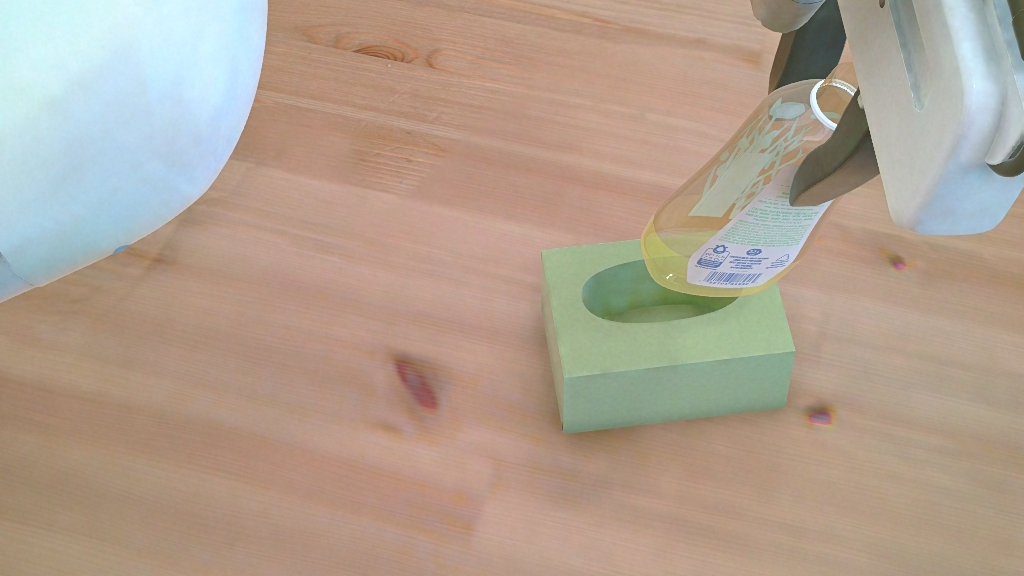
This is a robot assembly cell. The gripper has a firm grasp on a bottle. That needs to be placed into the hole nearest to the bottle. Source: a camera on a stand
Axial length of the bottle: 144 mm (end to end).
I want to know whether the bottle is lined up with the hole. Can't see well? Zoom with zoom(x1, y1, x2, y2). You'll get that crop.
zoom(500, 0, 980, 480)
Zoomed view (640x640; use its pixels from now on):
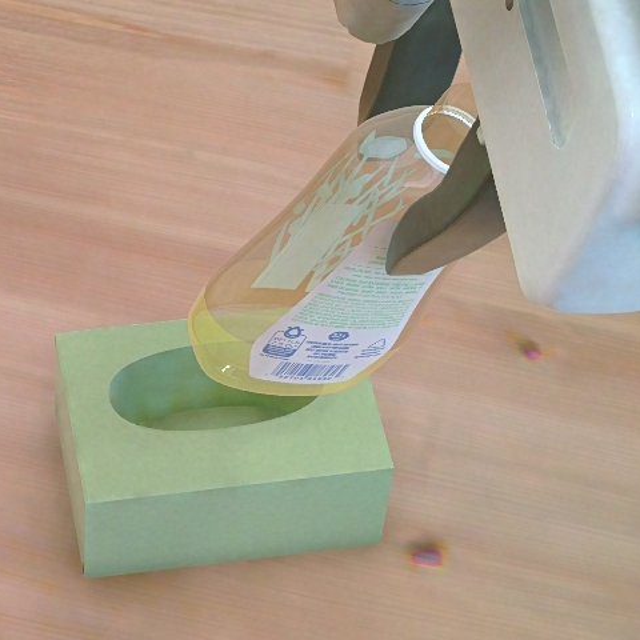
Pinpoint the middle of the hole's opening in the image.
[216, 385]
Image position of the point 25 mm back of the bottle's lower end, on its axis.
[305, 313]
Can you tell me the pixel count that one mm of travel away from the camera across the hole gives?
2.2
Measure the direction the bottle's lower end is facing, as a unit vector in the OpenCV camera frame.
[-0.32, 0.48, 0.81]
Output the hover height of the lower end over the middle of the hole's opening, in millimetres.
40
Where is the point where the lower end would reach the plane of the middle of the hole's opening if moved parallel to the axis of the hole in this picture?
[267, 420]
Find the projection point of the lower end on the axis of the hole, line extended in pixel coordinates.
[222, 314]
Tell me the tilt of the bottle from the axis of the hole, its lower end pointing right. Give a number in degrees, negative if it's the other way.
-20
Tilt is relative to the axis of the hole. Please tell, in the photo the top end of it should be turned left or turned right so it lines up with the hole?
left
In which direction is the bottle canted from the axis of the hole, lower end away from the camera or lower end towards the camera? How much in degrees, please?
4° away
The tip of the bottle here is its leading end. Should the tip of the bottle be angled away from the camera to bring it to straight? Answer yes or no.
no
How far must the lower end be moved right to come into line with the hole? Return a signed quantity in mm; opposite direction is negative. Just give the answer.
-19
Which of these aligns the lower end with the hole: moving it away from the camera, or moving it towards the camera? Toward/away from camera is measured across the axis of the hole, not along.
away
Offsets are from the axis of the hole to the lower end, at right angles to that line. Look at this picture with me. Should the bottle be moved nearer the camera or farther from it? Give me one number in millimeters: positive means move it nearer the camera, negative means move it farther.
-14 mm
